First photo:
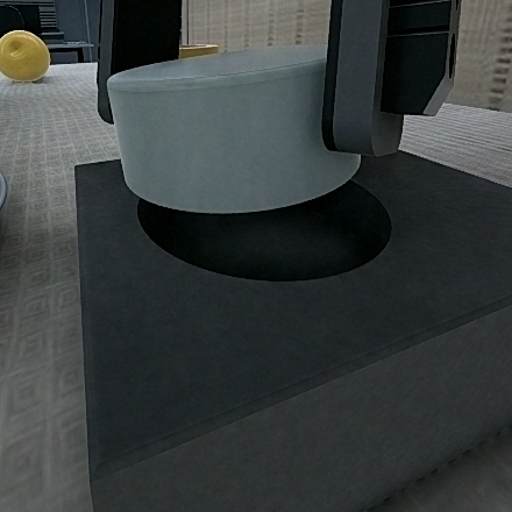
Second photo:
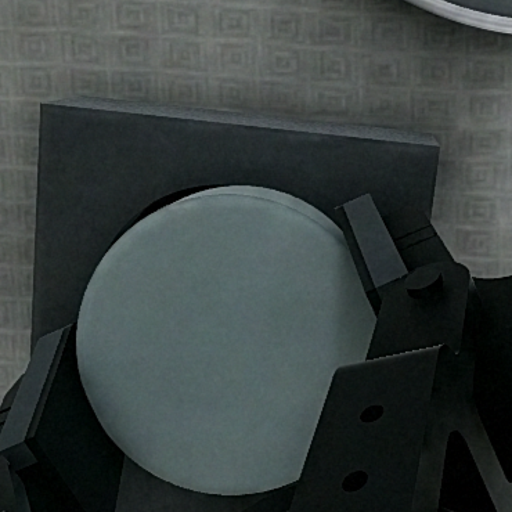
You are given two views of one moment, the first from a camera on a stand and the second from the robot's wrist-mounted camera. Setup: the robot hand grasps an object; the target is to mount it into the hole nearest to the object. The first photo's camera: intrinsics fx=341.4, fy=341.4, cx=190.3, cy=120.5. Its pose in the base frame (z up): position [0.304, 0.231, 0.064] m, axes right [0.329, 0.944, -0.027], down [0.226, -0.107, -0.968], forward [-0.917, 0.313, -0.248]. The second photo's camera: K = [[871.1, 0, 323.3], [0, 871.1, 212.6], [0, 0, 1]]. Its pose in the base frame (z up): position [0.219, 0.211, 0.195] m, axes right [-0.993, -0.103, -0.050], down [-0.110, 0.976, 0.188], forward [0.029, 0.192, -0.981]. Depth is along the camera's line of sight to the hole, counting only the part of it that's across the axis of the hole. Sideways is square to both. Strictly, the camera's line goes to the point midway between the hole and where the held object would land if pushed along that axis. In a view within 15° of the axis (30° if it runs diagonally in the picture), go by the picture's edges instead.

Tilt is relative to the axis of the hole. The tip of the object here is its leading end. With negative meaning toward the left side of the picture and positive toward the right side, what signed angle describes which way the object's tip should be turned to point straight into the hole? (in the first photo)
-6°
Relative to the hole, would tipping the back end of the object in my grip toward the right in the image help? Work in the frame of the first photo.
Yes
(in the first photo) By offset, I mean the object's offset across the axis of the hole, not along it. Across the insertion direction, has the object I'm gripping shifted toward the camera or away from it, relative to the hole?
It has shifted away from the camera.
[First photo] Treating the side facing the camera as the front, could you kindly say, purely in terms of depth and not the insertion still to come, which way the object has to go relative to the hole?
Toward the front
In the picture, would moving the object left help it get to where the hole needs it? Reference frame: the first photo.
No
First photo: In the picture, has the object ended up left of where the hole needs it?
Yes
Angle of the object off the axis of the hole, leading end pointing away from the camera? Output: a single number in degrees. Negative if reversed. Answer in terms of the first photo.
1
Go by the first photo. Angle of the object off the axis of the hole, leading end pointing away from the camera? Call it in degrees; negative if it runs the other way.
1
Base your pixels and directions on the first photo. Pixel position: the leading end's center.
[236, 156]
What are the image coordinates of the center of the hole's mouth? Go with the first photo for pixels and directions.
[256, 198]
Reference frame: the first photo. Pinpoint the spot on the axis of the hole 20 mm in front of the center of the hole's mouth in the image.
[257, 112]
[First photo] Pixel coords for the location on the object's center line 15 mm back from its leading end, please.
[229, 92]
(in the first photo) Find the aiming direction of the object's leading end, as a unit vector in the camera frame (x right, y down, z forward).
[0.13, 0.96, 0.25]
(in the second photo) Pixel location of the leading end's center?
[241, 319]
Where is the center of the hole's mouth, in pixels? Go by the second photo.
[222, 315]
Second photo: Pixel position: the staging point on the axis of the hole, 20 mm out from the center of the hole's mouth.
[204, 348]
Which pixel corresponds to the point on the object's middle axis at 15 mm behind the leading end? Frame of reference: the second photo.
[233, 338]
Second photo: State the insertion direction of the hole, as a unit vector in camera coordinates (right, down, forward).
[0.05, -0.19, 0.98]
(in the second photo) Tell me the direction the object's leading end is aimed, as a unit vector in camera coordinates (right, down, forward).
[0.01, -0.10, 1.00]
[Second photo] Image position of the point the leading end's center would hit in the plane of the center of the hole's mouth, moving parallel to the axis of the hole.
[248, 305]
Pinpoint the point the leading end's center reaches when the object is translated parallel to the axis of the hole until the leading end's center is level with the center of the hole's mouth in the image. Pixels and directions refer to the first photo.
[236, 191]
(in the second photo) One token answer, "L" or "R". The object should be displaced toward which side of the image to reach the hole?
L
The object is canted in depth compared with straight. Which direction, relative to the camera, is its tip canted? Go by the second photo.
Away from the camera
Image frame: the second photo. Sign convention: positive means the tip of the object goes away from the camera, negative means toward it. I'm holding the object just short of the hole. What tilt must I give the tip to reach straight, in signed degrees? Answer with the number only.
-6
